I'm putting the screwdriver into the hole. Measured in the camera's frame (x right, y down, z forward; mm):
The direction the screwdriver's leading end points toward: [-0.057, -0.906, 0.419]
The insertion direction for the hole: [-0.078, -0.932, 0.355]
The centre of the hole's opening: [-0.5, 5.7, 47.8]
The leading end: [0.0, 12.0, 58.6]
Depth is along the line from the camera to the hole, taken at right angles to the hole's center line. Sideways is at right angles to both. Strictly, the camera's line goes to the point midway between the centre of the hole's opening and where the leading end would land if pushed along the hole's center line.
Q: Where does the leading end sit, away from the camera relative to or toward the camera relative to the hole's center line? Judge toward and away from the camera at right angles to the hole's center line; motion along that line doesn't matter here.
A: away

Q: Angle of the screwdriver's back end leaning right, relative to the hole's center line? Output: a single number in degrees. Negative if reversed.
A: -1.2

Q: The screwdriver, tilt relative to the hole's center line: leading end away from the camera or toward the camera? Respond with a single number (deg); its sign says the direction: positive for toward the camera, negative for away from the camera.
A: -4.0
